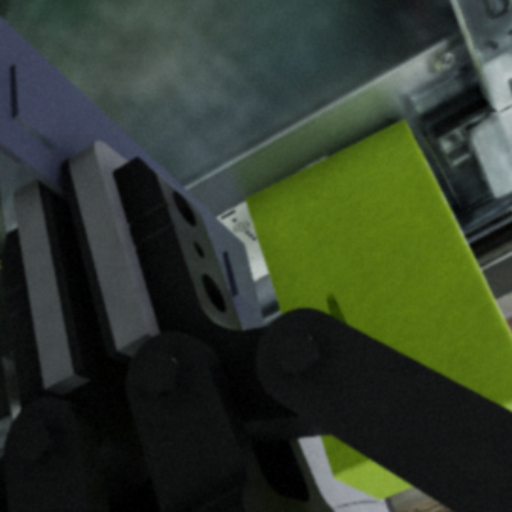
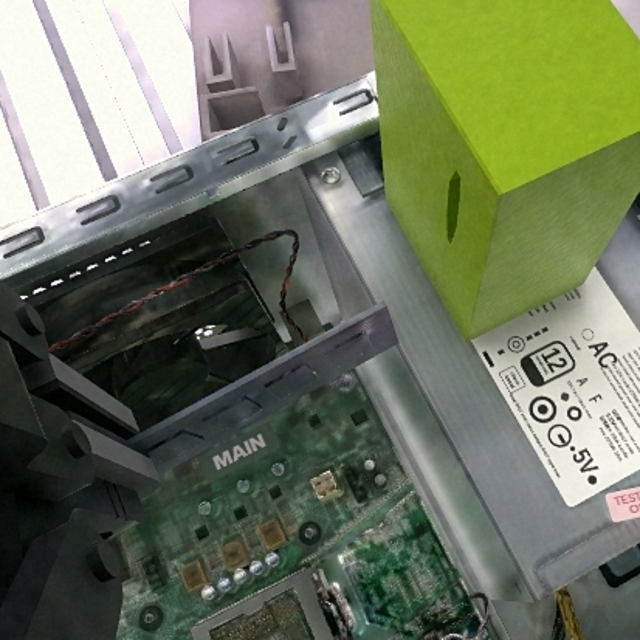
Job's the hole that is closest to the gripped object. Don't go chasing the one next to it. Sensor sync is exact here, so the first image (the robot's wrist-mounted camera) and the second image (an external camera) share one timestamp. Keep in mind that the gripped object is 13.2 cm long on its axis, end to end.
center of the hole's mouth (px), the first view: (347, 346)
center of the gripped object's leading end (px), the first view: (254, 295)
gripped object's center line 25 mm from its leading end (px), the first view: (201, 249)
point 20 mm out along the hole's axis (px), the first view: (318, 321)
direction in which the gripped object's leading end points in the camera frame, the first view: [0.43, 0.50, 0.75]
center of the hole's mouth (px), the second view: (452, 210)
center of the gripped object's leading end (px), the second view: (392, 323)
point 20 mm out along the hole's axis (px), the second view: (365, 250)
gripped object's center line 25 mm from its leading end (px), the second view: (288, 380)
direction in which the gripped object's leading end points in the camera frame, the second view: [0.87, -0.48, 0.10]
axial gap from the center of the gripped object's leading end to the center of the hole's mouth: 20.6 mm
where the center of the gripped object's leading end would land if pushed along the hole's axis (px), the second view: (476, 283)
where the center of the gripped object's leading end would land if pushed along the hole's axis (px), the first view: (287, 322)
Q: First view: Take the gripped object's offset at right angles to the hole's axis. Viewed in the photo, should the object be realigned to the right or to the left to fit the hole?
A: Right
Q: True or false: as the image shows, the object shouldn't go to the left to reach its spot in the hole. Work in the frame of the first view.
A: True
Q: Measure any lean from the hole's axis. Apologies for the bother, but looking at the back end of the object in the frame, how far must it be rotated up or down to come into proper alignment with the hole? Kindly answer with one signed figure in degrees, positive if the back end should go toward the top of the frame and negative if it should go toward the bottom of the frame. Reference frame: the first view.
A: -4°
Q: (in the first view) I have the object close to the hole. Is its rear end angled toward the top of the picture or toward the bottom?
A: Top
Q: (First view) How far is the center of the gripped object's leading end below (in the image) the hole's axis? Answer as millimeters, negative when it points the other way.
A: -8.4
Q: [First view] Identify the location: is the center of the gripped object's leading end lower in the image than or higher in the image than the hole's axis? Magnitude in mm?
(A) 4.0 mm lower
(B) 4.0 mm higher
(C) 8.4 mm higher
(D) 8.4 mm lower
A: C
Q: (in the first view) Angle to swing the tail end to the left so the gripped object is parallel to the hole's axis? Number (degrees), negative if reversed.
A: -3
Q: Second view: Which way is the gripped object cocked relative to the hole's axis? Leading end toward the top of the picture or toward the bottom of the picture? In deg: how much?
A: 3° up
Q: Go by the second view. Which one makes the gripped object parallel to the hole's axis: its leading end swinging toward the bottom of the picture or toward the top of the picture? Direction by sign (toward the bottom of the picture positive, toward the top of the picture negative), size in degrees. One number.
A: +3
